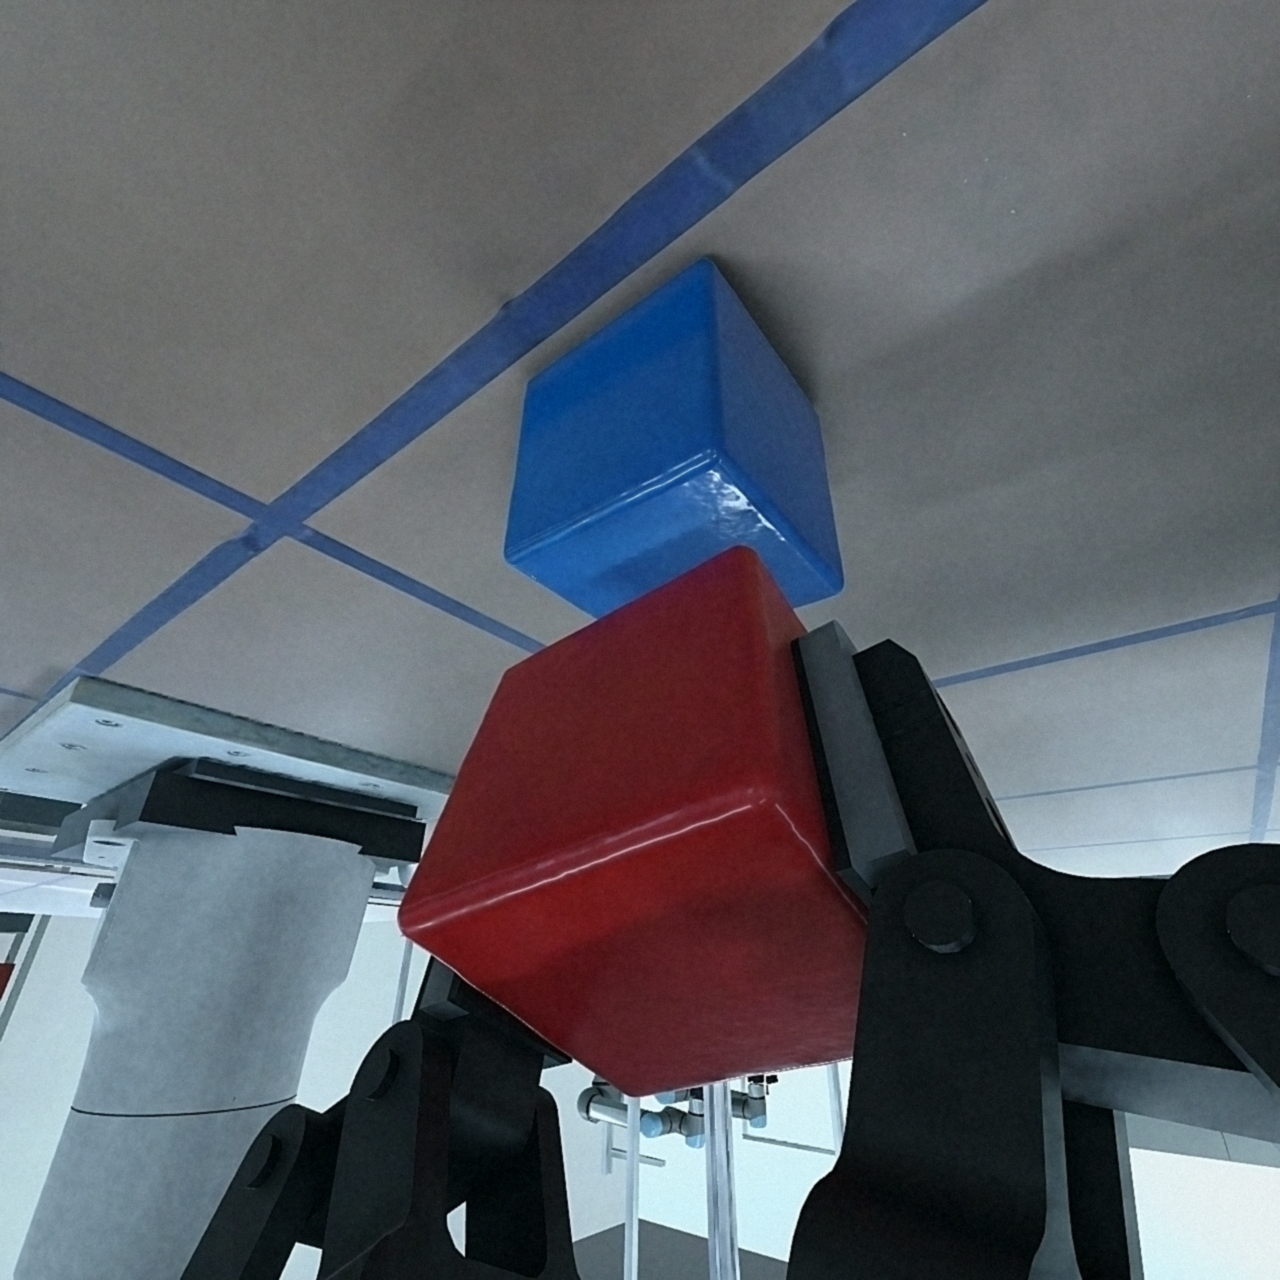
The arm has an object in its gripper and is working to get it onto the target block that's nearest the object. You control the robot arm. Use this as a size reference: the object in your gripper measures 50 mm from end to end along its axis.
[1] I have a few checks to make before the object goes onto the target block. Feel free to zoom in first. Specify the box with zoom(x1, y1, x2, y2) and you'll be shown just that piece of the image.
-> zoom(370, 260, 1150, 1040)
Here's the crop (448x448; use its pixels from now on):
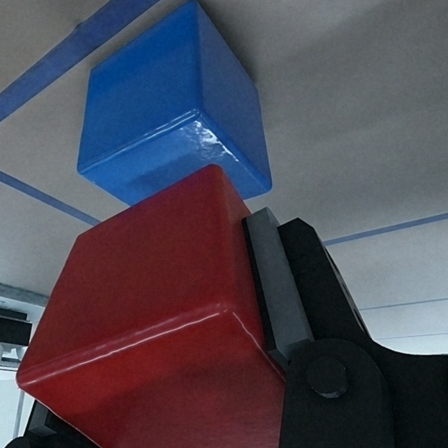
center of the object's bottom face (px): [185, 256]
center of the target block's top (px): [176, 185]
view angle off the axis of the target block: 57°
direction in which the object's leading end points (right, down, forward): [0.10, -0.56, 0.82]
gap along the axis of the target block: 26.0 mm
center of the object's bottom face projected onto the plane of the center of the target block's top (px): [183, 185]

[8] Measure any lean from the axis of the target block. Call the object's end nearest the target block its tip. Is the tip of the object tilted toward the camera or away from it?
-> away

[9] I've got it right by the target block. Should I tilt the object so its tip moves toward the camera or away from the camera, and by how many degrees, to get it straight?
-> Tip toward the camera, 28°

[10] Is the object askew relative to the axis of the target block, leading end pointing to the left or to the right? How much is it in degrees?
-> right, 3°

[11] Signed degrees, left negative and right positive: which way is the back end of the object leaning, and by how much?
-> -3°

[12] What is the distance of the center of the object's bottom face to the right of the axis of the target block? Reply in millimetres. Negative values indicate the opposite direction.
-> +2.4

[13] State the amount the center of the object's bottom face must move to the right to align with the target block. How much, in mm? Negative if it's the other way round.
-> -2.4

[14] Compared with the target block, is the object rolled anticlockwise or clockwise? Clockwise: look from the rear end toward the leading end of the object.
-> clockwise

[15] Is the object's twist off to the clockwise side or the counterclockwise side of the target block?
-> clockwise
